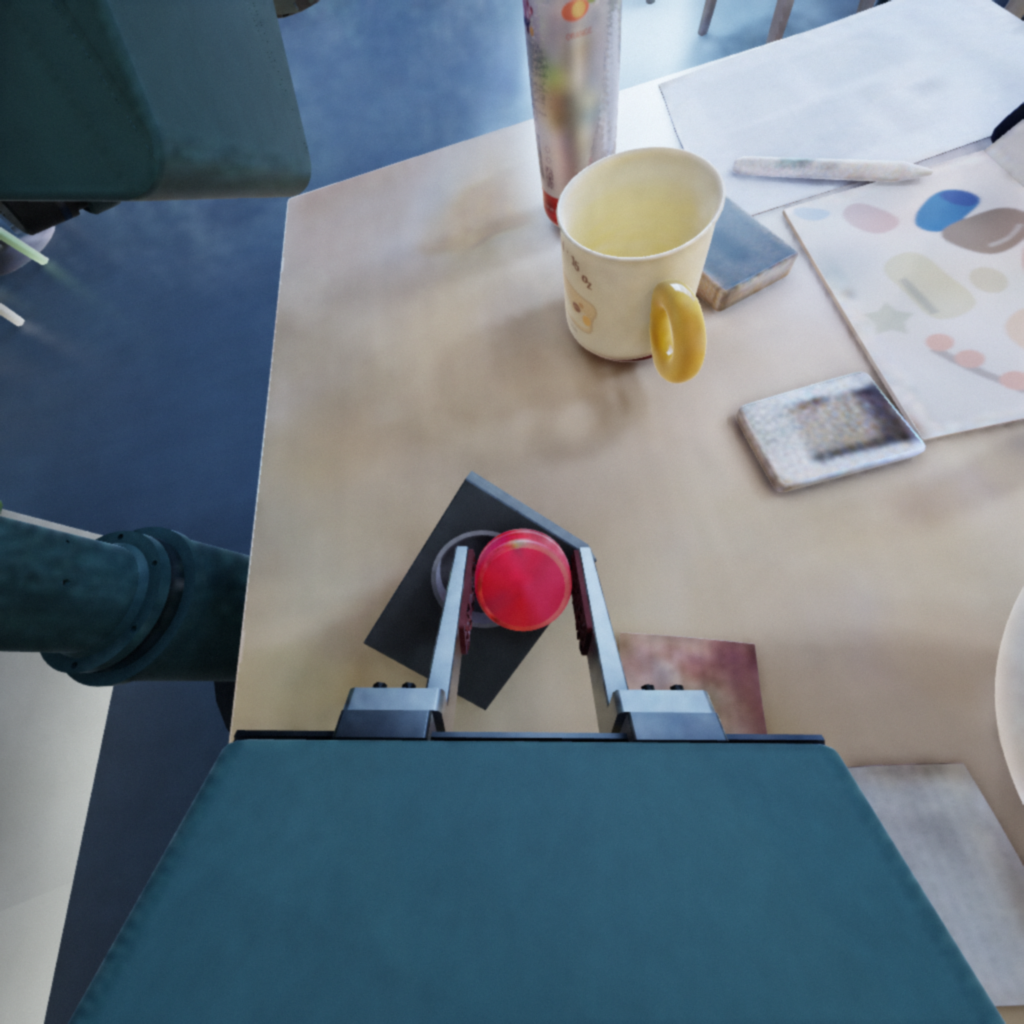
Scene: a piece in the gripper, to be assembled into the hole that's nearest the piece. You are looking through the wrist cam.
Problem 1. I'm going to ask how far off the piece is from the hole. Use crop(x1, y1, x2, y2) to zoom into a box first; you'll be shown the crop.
crop(380, 390, 670, 680)
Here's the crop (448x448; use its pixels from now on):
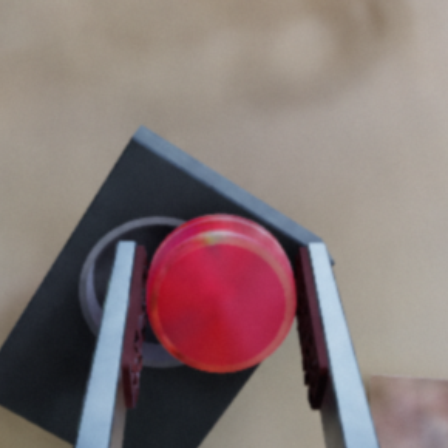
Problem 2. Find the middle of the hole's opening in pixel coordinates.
(159, 294)
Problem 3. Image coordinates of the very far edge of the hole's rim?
(155, 360)
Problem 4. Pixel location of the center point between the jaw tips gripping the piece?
(221, 266)
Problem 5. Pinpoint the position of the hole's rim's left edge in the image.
(86, 288)
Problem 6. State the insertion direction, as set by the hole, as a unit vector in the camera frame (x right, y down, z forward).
[0.01, -0.24, 0.97]
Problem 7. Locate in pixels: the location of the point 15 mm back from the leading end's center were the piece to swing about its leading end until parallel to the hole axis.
(221, 305)
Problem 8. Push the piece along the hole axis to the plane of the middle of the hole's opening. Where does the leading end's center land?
(220, 282)
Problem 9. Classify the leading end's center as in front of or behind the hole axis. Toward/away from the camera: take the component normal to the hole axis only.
in front
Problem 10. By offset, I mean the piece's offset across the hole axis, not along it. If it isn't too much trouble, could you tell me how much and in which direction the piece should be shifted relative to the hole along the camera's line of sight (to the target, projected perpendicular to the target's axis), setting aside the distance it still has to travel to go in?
5 mm away from the camera
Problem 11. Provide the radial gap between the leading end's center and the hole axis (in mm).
18 mm
